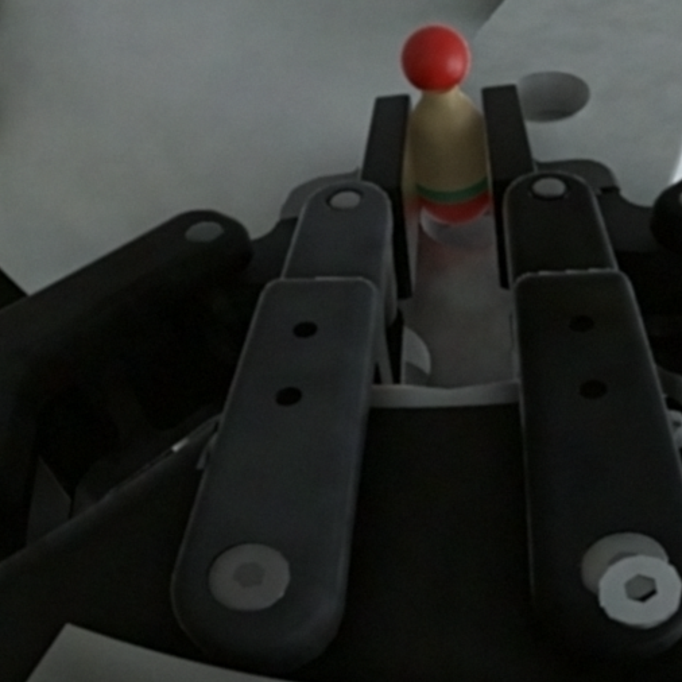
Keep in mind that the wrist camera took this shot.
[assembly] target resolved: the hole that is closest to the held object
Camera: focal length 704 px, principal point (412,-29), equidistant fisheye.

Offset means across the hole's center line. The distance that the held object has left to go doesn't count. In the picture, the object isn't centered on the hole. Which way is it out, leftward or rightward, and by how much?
Leftward, 2.9 mm
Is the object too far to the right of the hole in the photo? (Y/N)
N
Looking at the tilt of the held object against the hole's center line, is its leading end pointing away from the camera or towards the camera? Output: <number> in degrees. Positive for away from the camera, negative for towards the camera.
+1
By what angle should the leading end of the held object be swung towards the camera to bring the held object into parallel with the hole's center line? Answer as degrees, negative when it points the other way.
+1
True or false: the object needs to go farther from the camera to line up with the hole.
False
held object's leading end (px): (458,204)
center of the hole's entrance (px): (474,210)
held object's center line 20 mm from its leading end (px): (445,124)
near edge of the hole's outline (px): (480,247)
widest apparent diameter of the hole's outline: 108 px
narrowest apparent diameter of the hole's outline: 72 px
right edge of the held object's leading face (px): (491,198)
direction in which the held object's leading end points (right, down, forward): [0.15, 0.90, 0.41]
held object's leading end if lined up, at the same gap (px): (473,207)
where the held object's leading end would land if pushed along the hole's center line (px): (458,207)
